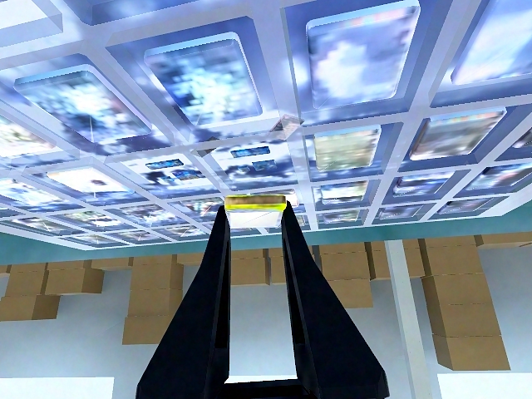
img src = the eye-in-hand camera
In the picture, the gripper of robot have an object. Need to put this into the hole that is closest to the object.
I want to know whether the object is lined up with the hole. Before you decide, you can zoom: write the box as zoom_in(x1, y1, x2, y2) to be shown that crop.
zoom_in(140, 40, 340, 240)
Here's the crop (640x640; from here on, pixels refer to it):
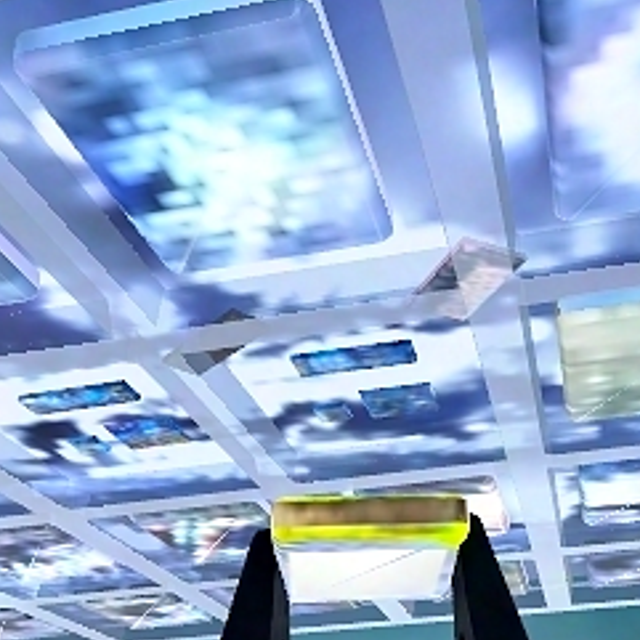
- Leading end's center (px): [367, 536]
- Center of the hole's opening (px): [365, 414]
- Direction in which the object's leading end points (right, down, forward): [-0.05, -0.93, 0.37]
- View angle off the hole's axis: 64°
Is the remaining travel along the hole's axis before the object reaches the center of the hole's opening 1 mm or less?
No
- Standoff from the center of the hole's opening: 15.8 mm
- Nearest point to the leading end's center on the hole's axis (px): [367, 516]
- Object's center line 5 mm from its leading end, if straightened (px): [368, 568]
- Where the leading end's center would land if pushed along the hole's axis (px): [364, 438]
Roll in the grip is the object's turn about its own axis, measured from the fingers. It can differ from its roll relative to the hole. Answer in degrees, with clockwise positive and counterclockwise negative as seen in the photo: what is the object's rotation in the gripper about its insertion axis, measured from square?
+3°
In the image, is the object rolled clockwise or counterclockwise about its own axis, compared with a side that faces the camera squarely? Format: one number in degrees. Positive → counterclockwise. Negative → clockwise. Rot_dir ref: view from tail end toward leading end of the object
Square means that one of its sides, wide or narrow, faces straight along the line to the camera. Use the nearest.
-2
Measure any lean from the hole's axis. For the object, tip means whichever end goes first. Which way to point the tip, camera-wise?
Toward the camera.
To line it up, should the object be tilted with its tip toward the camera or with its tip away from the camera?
Tilt it 2° with its tip toward the camera.
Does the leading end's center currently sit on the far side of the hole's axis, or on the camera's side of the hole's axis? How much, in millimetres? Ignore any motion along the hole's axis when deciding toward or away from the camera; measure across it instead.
Far side, 8.4 mm
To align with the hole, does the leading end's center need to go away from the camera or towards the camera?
Towards
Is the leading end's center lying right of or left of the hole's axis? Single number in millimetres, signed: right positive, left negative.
-0.1
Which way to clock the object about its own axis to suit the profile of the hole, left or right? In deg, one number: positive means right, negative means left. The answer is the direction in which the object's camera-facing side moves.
-15
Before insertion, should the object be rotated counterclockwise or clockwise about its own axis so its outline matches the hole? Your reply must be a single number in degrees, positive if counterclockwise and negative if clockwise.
15
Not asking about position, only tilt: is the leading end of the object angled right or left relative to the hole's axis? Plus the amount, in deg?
Left, 1°
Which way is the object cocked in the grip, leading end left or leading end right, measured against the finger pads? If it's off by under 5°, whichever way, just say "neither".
neither
